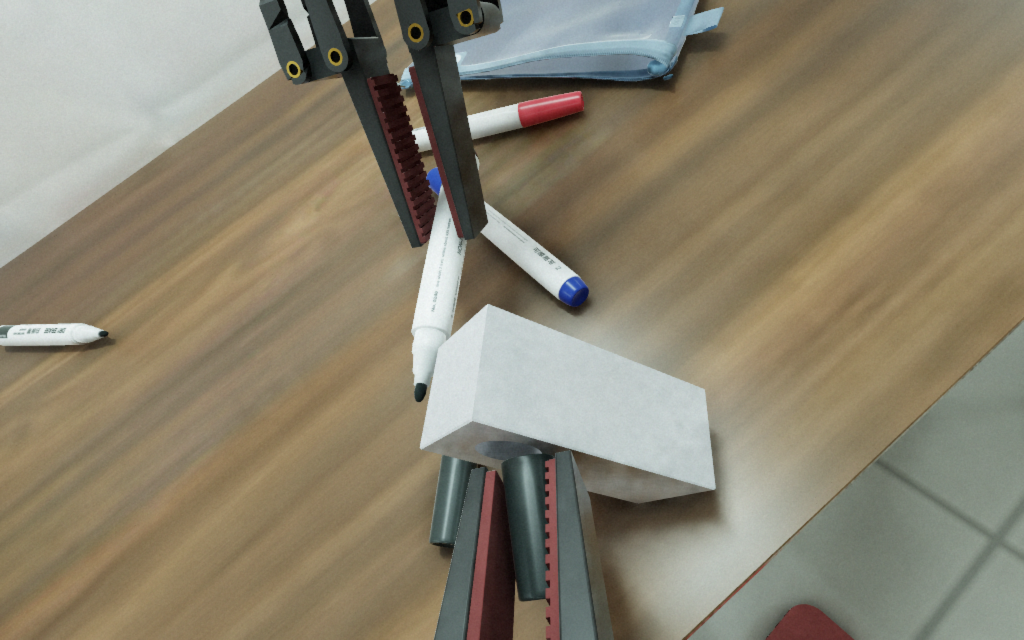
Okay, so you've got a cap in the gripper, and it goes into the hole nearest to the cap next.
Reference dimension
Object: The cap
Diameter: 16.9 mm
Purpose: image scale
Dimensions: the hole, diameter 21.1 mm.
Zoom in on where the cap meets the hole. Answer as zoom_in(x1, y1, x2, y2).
zoom_in(390, 400, 630, 640)
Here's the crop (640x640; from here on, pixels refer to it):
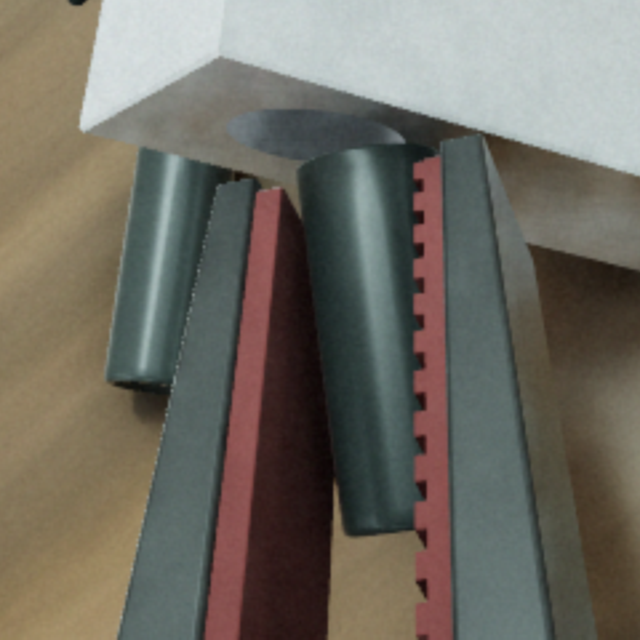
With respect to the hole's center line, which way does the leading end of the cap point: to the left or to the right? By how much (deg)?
12° left
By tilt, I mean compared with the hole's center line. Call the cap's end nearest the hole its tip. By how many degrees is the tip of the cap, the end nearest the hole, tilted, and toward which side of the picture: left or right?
12° to the left
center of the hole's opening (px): x=315, y=137
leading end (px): x=367, y=161
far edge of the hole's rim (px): x=315, y=162
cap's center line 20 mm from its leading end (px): x=391, y=345
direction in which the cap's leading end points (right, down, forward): [-0.12, -0.87, 0.47]
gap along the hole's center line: 2.4 mm
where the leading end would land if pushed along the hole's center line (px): x=368, y=141
